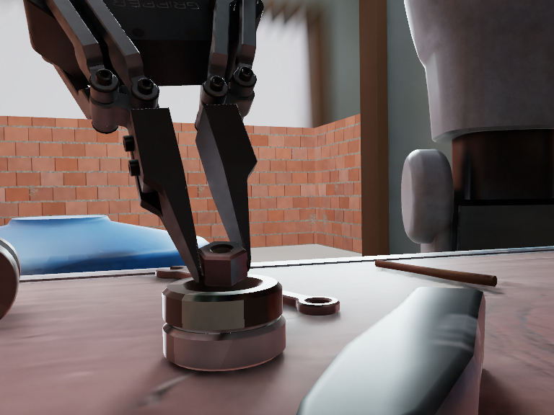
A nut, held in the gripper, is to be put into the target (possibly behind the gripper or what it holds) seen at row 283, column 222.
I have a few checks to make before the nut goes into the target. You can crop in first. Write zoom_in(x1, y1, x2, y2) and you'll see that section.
zoom_in(130, 220, 260, 350)
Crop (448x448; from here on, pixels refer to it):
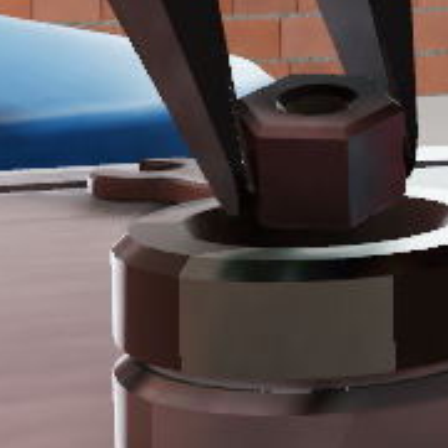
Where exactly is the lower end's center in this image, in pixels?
[321, 198]
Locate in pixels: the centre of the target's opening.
[320, 219]
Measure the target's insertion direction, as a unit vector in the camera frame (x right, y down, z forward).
[0.02, 1.00, 0.03]
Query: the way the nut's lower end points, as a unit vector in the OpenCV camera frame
[0.00, 0.95, 0.30]
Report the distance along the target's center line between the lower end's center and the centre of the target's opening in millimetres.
1.9 mm
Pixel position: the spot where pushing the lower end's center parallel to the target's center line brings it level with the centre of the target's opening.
[321, 219]
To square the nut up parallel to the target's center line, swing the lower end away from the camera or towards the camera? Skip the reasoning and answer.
Towards
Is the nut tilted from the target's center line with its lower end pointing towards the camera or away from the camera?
Away
